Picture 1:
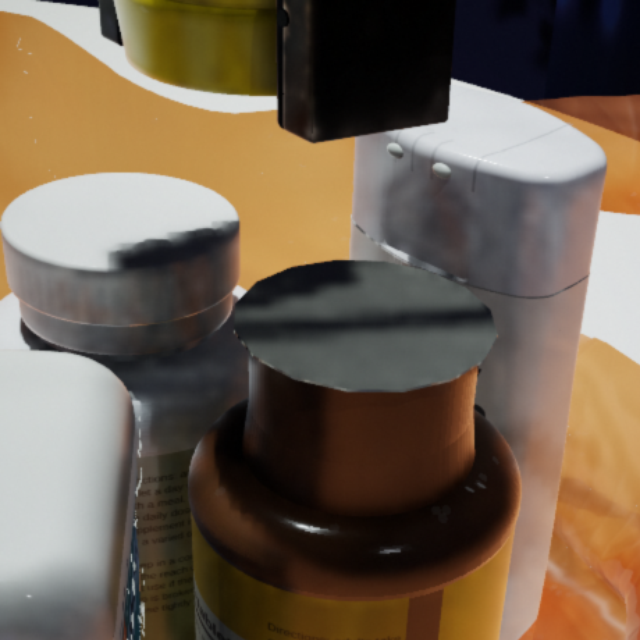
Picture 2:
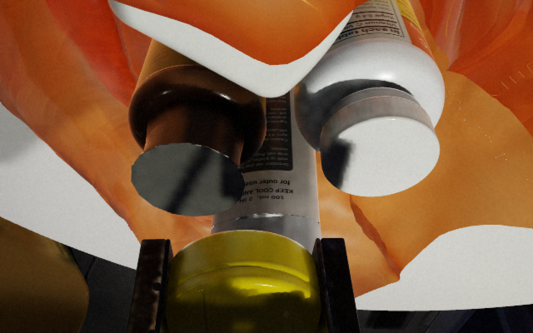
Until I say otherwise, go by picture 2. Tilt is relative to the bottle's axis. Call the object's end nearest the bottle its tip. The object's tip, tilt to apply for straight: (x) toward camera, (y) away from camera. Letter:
x
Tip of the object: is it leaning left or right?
Left.
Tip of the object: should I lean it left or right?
Right.
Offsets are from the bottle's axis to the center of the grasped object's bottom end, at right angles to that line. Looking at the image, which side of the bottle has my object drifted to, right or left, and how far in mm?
Right, 19.0 mm
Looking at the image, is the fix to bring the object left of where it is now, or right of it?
The fix is to bring it left.
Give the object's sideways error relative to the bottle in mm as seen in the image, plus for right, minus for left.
+19.0 mm
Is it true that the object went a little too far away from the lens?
No
